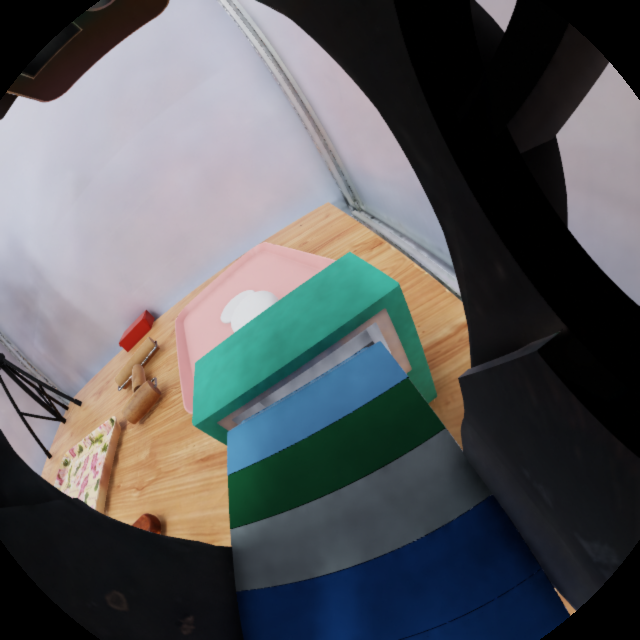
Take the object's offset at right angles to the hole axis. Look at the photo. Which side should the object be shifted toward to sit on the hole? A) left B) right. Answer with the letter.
B
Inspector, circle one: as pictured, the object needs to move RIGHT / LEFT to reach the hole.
Right
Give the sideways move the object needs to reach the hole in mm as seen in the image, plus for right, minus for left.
+3.0 mm
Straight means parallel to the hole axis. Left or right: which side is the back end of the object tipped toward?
Left
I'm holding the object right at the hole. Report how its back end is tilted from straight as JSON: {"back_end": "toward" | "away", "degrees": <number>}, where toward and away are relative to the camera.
{"back_end": "toward", "degrees": 4}
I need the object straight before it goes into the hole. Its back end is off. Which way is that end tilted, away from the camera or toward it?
Toward the camera.
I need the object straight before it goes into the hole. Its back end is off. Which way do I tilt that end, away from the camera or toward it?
Away from the camera.
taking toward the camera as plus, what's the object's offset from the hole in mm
+3.6 mm
